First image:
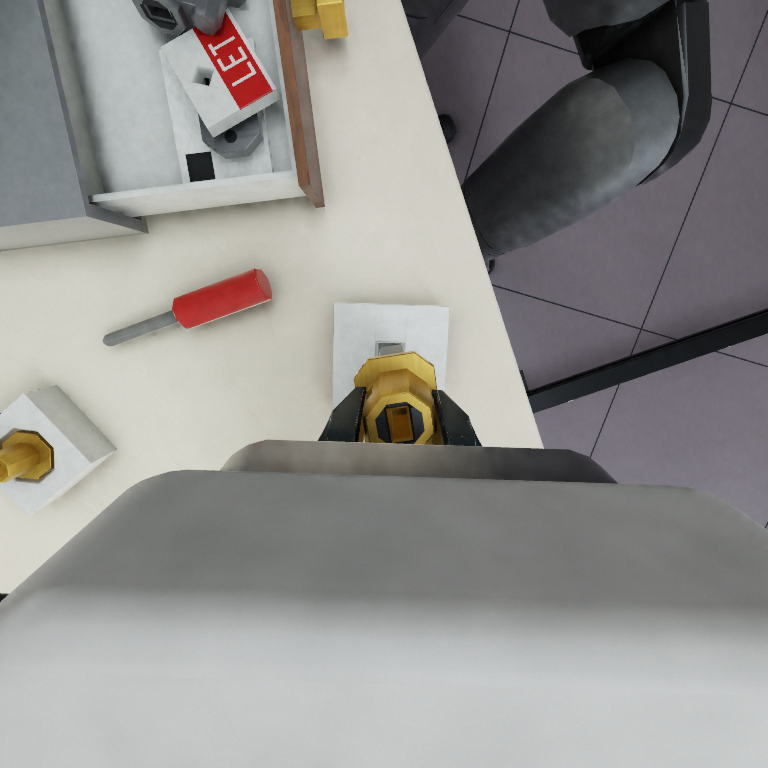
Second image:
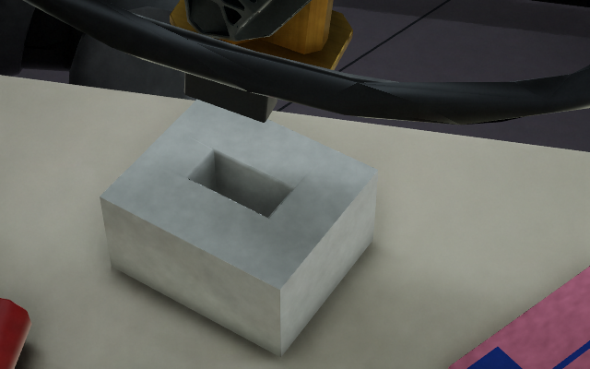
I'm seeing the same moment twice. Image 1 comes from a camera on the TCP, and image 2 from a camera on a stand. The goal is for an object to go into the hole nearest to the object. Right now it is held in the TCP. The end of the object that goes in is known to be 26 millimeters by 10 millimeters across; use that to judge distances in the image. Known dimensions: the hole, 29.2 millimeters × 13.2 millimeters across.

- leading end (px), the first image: [395, 375]
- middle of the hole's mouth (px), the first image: [389, 372]
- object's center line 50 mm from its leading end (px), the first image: [399, 416]
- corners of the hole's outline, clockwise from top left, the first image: [375, 341], [404, 342], [402, 402], [374, 401]
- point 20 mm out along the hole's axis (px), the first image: [389, 379]
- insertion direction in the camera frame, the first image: [0.01, -0.19, 0.98]
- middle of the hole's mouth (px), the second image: [240, 182]
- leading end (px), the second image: [230, 99]
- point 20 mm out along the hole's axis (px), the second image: [238, 137]
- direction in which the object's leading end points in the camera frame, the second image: [-0.08, 0.64, 0.77]
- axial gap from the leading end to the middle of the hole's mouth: 31 mm
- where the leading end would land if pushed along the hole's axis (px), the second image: [233, 172]
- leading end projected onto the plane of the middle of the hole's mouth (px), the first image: [394, 364]
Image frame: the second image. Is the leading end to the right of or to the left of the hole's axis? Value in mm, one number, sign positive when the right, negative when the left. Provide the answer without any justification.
-2
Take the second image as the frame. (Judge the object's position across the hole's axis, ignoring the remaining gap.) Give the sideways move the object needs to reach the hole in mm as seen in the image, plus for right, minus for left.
+2 mm
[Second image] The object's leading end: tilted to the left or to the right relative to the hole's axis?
left
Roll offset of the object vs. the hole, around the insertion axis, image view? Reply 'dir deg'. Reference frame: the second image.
ccw 11
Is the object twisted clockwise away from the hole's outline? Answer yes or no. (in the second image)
No
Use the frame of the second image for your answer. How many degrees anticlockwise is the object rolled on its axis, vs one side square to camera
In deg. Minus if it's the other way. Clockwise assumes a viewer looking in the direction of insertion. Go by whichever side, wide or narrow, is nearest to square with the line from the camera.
-21
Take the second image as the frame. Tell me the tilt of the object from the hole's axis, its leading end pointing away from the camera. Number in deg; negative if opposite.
3
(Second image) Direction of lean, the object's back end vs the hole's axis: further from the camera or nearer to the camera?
nearer
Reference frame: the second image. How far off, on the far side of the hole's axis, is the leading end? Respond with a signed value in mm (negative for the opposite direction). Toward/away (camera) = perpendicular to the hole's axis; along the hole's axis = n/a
4
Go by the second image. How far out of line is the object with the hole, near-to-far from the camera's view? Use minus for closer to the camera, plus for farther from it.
+4 mm
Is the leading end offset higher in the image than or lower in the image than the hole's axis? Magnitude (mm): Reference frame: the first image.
higher, 4 mm
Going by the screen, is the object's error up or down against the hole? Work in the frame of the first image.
The error is up on the screen.
